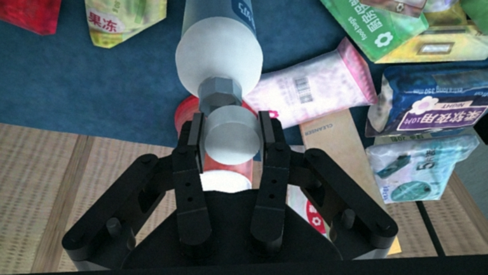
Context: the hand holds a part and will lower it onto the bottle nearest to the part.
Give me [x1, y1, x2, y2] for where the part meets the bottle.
[190, 50, 300, 160]
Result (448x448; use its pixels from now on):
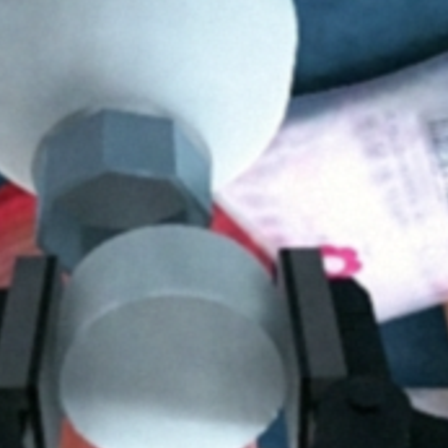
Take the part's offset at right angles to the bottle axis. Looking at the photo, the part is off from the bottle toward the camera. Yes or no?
No
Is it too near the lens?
No
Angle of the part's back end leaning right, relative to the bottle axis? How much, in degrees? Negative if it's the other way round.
-1
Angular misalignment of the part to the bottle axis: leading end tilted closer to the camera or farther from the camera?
Farther
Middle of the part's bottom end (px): (170, 319)
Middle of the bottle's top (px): (123, 232)
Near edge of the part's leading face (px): (168, 224)
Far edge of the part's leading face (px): (171, 403)
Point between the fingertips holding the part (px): (171, 319)
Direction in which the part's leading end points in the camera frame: [-0.05, -0.62, 0.78]
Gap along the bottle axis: 16.0 mm
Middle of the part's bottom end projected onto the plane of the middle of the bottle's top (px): (166, 248)
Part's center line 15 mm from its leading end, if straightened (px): (173, 392)
